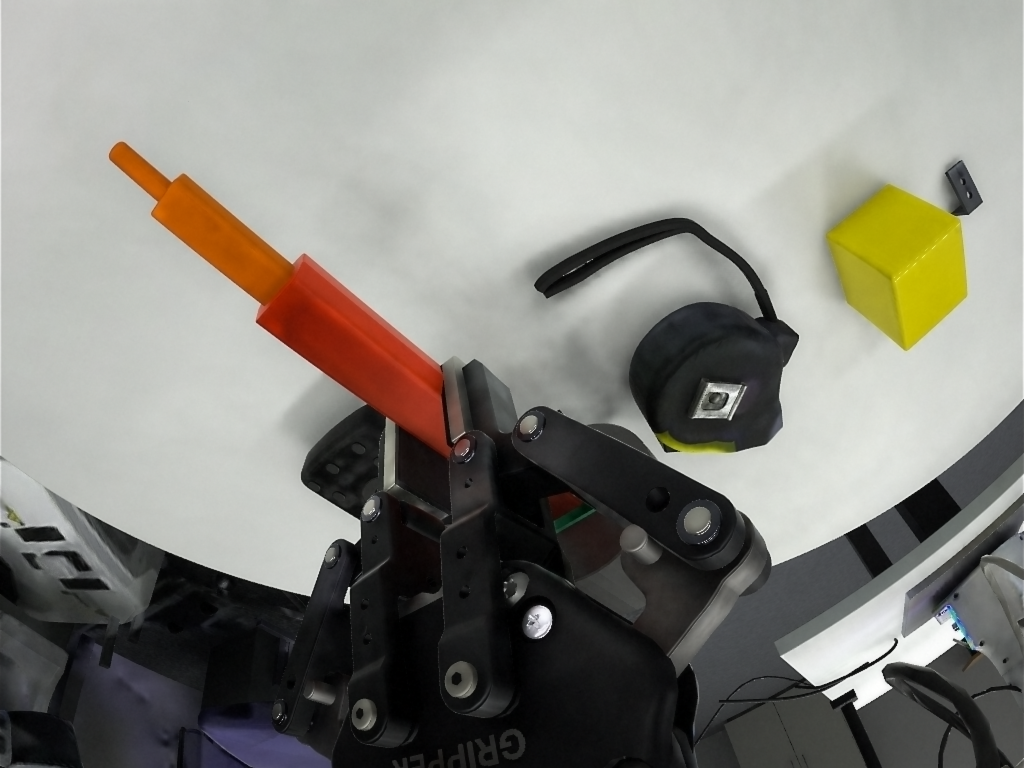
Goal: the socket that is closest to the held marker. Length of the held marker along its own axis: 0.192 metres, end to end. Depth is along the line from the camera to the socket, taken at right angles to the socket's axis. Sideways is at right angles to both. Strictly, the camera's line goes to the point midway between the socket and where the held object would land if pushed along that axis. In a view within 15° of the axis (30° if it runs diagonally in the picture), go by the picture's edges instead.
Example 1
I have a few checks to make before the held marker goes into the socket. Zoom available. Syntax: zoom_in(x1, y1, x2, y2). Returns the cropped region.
zoom_in(510, 430, 640, 560)
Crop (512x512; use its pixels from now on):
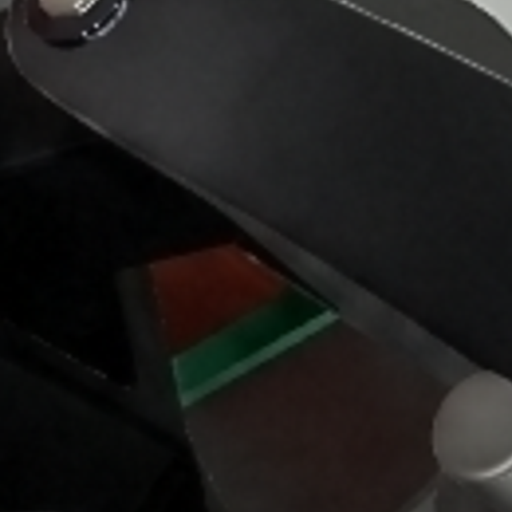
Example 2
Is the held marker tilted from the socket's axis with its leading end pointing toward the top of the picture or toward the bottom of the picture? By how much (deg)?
3° up
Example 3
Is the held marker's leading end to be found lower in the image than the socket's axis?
Yes
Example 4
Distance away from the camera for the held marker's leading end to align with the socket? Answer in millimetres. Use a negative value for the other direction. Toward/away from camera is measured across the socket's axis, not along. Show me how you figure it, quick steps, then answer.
Leading end at (199, 267), socket at (237, 270)
Gap along the axis ≈ 2.5 mm
Pushed straight in, it lands at (212, 277)
Its miss has a component of 14.6 px further from the camera
Scale that way ≈ 6.93 px/mm
Offset = 14.6 / 6.93 = 2.1 mm
Answer: -2.1
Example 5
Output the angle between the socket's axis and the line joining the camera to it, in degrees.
44
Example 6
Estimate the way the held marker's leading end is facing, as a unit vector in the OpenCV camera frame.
[0.60, 0.53, 0.60]
